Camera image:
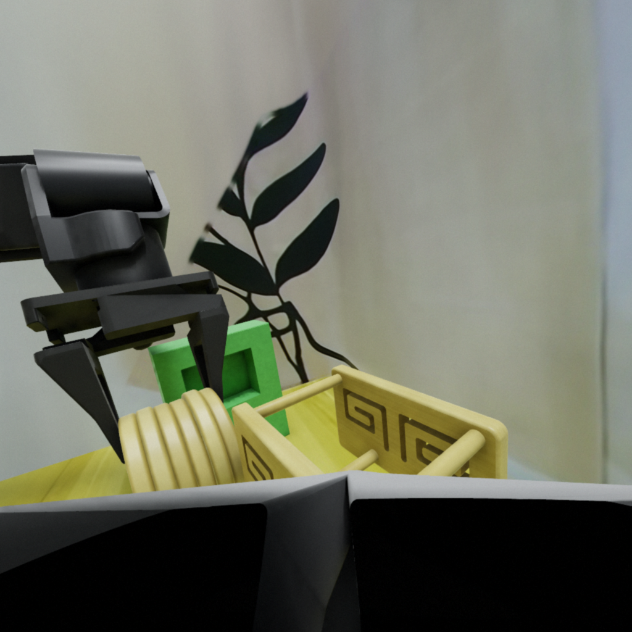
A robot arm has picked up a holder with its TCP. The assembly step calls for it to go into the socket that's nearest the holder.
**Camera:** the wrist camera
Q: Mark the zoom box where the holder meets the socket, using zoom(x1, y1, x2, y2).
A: zoom(80, 280, 400, 600)
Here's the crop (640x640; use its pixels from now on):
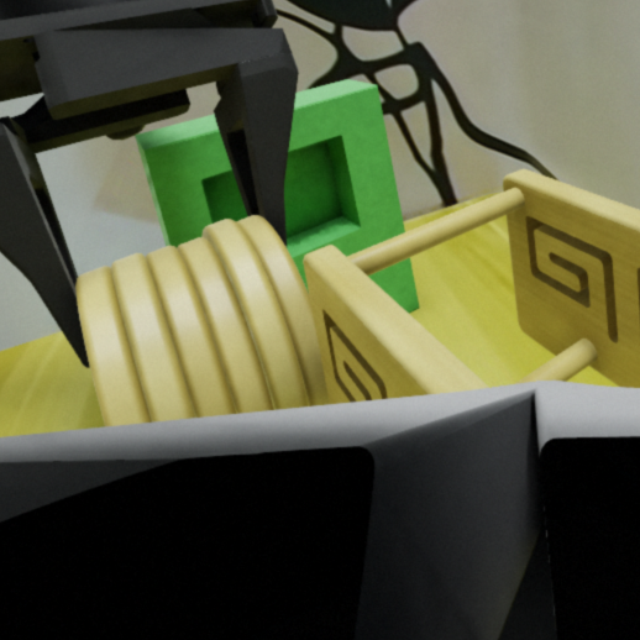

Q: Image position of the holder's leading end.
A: (435, 290)

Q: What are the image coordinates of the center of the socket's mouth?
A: (287, 206)

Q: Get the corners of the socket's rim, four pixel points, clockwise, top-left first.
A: (200, 179), (341, 134), (361, 228), (228, 285)

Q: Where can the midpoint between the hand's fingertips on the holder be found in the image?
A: (552, 433)

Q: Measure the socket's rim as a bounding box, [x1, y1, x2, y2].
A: [200, 134, 361, 285]

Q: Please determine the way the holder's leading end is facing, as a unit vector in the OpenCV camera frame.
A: [-0.58, -0.09, 0.81]

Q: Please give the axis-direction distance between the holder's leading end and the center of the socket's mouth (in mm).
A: 167.1

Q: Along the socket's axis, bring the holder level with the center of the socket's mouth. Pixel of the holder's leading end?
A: (277, 176)

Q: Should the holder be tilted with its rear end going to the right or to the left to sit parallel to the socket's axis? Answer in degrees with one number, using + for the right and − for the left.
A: 1

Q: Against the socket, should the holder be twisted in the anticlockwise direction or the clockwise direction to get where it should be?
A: anticlockwise

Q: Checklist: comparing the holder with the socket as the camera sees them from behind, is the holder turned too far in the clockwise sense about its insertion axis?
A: Yes

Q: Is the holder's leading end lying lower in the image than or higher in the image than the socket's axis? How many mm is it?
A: 18.3 mm higher

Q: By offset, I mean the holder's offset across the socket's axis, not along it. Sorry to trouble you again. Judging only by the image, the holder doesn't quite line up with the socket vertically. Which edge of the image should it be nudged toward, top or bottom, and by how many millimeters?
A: Bottom, 18.3 mm

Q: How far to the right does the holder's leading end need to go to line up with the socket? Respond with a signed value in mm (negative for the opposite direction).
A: 5.2

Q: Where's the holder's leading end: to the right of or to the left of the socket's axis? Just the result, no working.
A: Left
